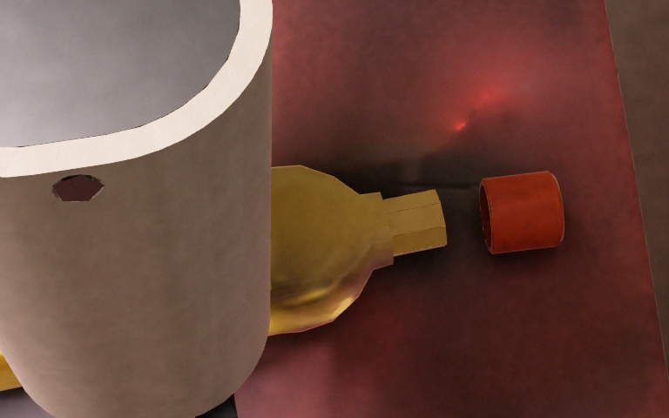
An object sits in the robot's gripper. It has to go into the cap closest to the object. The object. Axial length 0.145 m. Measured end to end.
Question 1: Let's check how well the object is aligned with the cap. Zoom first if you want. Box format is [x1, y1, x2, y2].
[270, 60, 590, 380]
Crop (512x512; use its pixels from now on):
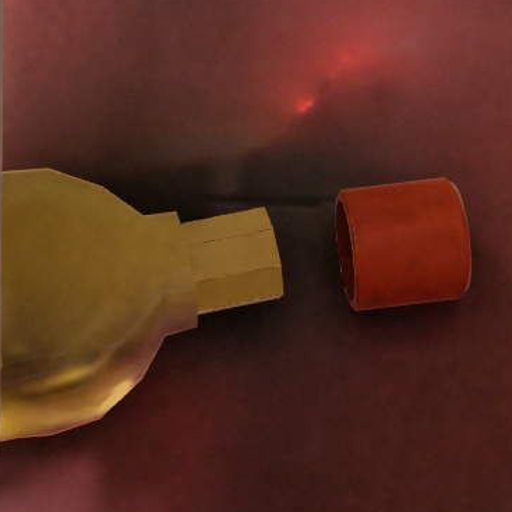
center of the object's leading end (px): [272, 252]
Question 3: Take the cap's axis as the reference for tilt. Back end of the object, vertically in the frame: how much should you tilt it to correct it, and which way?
4°, up
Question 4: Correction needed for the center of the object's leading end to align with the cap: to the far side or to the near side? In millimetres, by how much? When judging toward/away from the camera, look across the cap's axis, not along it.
far side, 2 mm
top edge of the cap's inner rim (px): [339, 199]
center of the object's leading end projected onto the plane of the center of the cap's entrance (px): [345, 243]
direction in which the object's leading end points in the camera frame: [0.98, -0.20, 0.05]
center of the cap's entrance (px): [345, 251]
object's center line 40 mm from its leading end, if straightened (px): [32, 281]
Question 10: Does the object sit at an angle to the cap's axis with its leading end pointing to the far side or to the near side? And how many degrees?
far side, 3 deg
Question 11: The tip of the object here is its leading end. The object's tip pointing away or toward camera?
away
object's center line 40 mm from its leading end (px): [35, 300]
